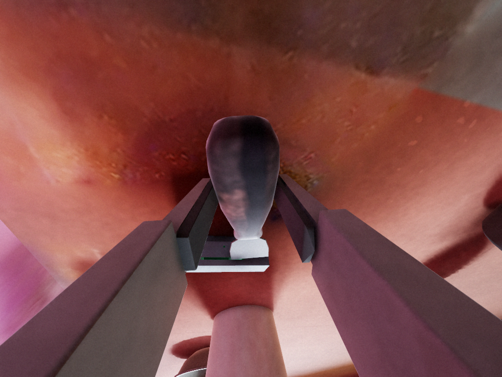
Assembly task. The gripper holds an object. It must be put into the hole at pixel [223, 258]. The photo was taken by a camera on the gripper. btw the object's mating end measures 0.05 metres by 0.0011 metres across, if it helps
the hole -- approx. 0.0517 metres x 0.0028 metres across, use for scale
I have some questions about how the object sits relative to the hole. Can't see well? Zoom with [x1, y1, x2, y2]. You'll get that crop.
[140, 110, 320, 290]
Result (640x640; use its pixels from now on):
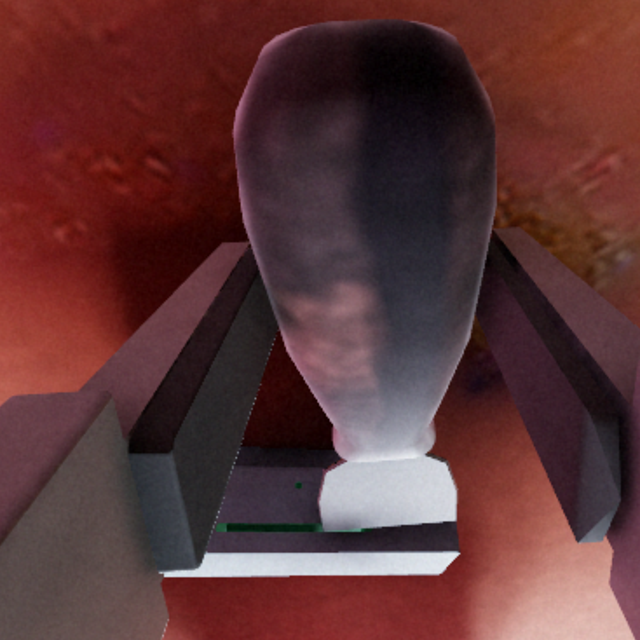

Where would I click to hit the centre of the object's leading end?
(389, 524)

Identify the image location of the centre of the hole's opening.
(296, 527)

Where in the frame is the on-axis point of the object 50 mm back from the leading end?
(387, 486)

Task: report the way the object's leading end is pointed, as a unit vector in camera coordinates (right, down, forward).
[0.01, 0.59, 0.81]

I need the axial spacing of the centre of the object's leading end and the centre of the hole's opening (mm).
7 mm

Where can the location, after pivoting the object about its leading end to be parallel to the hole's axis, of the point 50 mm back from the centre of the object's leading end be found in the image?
(418, 471)

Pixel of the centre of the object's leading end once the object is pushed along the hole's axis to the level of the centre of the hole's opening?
(386, 530)

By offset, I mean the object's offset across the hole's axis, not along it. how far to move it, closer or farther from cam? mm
closer, 11 mm

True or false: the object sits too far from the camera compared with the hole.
True

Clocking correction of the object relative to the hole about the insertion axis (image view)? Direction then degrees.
CW 2 deg

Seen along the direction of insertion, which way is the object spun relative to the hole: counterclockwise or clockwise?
It's spun counterclockwise.

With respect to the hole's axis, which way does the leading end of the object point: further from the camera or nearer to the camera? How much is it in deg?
further, 9°

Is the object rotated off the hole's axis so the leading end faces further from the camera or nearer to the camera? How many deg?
further, 9°

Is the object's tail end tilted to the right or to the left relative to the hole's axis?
left
